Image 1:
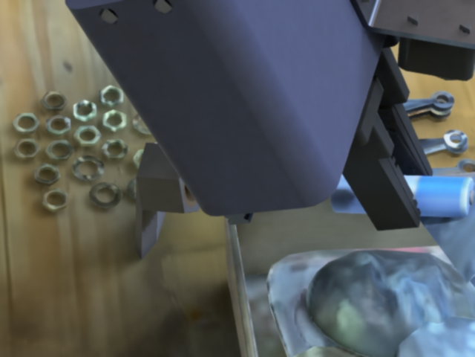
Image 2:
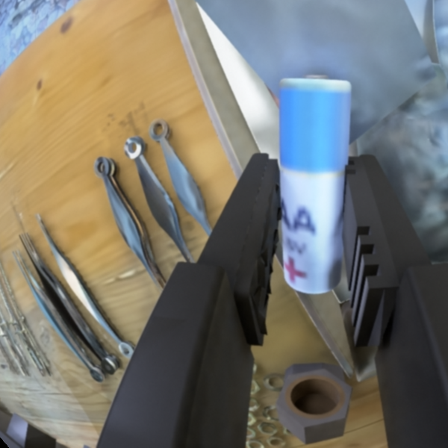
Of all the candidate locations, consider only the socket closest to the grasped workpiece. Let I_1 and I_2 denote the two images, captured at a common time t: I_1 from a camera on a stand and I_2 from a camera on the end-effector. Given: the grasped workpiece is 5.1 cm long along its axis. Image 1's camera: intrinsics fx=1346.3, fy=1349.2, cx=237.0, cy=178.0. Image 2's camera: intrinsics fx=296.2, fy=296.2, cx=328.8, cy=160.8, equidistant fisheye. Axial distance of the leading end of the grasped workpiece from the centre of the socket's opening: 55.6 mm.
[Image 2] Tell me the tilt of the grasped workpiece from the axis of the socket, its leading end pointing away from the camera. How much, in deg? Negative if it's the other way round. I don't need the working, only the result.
3
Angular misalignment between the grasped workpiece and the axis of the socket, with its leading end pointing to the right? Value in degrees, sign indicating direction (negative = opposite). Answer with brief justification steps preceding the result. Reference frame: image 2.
Leading end at (312, 278)
50 mm back along its center line: (316, 79)
If it were straight, that would be at (314, 80)
The difference has a component of 1.6 px to the right
At about 4.7 px/mm, that's 1.6 / 4.7 = 0.3 mm
Its rear end leans asin(0.3 / 50) = 0° that way
Answer: 0
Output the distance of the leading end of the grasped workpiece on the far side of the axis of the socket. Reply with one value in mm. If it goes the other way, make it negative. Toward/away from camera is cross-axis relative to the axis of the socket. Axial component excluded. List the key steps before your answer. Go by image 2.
Image 2: leading end at (312, 278), socket at (315, 396)
Image 1: leading end at (335, 192), socket at (193, 179)
Let g be the gap along the axis, d the offset away from image 2's camera, and s the offset to the right in image 2
s ≈ -0.4 mm
In image 2 it looks 31.0 mm out along the axis: 0.52 g + 0.85 d = 31.0
In image 1 it looks 52.5 mm out along the axis: 0.93 g + 0.27 d - 0.24 s = 52.5
Solving: g = 55.6 mm, d = 2.4 mm
Answer: 2.4
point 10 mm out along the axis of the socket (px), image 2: (314, 382)
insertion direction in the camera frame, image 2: [-0.02, 0.97, 0.23]
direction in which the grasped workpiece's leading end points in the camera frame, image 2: [-0.03, 0.96, 0.28]
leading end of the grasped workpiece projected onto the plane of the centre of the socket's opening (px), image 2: (313, 391)
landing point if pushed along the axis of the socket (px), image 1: (195, 182)
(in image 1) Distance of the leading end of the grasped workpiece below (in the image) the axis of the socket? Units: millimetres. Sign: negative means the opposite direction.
1.2
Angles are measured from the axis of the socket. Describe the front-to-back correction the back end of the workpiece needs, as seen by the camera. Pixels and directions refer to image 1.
Leaning away from the camera
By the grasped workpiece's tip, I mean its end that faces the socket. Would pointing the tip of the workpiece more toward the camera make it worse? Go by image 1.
No
